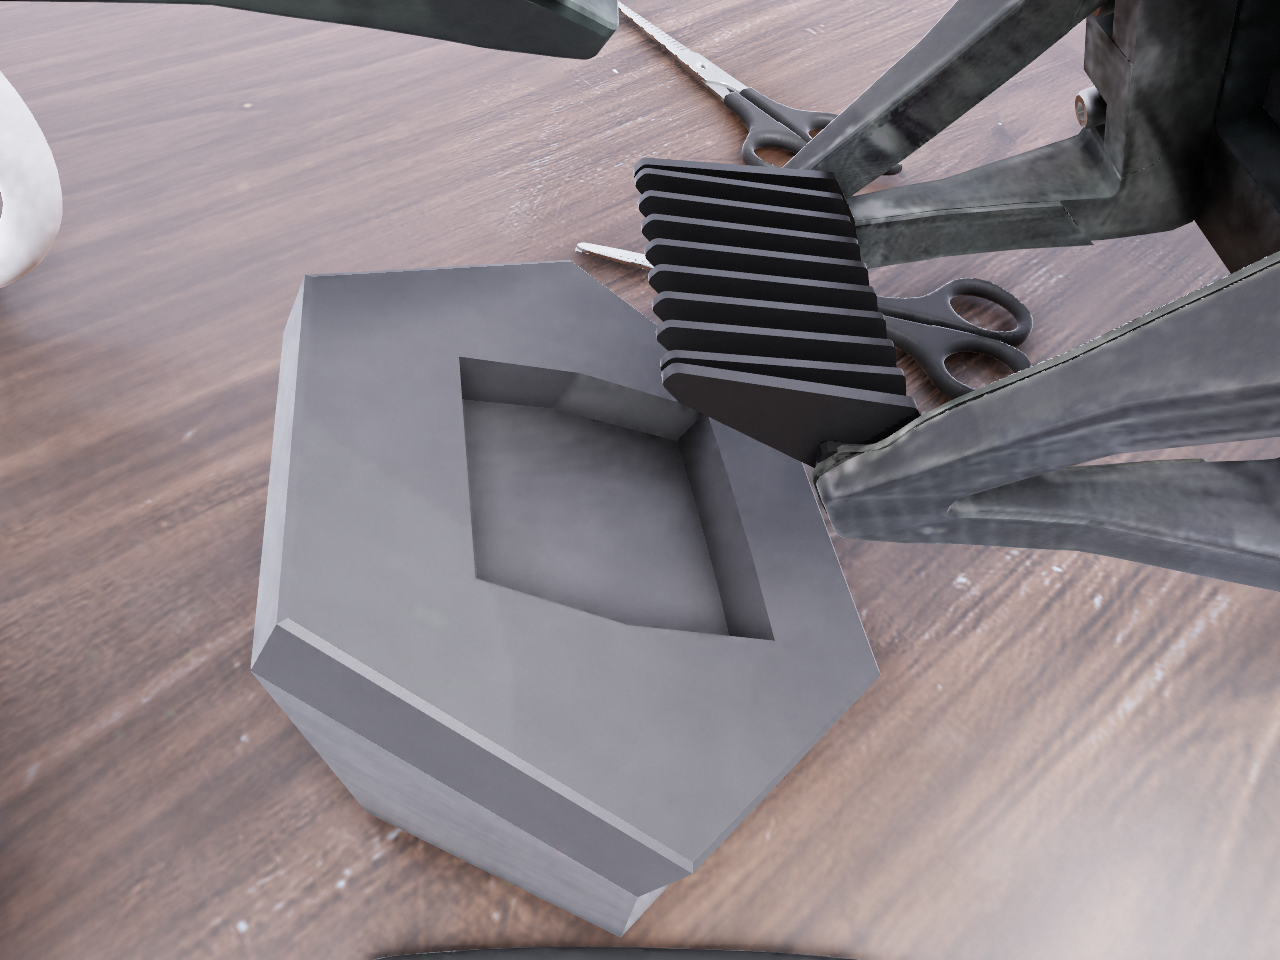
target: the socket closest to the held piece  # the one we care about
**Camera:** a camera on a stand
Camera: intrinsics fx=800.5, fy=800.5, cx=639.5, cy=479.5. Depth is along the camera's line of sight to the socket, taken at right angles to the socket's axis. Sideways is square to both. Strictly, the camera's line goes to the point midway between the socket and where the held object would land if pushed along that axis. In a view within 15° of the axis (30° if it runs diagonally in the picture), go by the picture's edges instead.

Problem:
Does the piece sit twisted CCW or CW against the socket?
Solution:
It sits twisted 3° CW.
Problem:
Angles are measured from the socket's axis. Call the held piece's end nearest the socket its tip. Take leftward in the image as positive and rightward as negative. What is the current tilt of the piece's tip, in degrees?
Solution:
9°
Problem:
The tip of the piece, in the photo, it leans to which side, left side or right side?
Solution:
left
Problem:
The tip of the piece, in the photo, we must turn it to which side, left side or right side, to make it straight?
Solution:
right
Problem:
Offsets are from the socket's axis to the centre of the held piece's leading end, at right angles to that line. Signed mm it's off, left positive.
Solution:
-2.1 mm
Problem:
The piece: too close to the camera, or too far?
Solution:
Too far
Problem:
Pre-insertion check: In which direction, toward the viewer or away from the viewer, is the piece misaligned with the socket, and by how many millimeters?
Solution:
Away from the viewer, 4.4 mm
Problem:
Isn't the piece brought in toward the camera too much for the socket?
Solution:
No
